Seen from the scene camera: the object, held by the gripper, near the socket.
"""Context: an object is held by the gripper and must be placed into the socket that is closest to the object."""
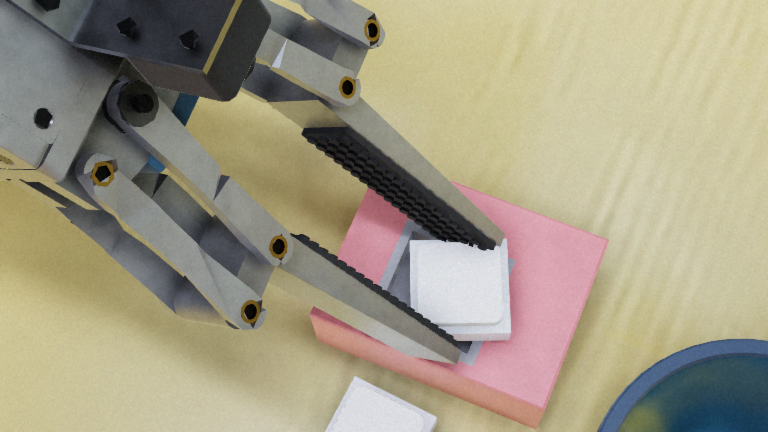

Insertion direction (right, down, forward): [0.04, 0.36, 0.93]

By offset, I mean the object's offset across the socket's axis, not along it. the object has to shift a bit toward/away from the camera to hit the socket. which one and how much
away, 1 mm
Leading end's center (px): (459, 294)
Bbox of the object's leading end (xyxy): [410, 247, 509, 342]
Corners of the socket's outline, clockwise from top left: (412, 230), (503, 265), (467, 353), (374, 316)
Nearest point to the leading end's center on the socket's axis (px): (439, 289)

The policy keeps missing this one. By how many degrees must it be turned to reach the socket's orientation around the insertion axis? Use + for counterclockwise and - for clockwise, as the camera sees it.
-23.4°

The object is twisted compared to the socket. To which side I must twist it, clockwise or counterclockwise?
Clockwise

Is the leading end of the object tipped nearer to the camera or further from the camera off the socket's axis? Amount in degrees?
0.9° further
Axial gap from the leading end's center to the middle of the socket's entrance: 2 mm
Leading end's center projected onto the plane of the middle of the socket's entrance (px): (458, 295)

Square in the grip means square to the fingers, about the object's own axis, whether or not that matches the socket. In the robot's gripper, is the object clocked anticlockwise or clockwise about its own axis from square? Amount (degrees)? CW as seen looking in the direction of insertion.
21.5° anticlockwise
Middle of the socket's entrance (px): (439, 290)
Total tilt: 0.9°
